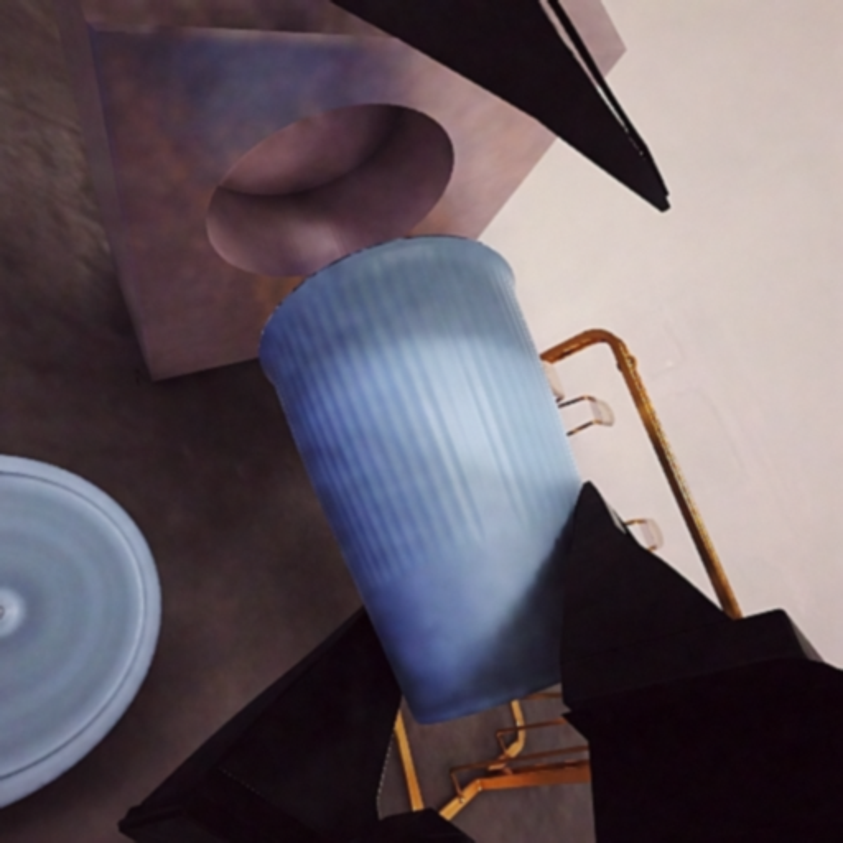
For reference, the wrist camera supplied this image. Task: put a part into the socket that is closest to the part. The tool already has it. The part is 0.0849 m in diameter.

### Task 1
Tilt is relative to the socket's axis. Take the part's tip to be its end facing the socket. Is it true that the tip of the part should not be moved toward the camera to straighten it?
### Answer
No

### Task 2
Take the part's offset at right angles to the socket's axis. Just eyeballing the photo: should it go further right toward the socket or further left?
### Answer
It should go further left.
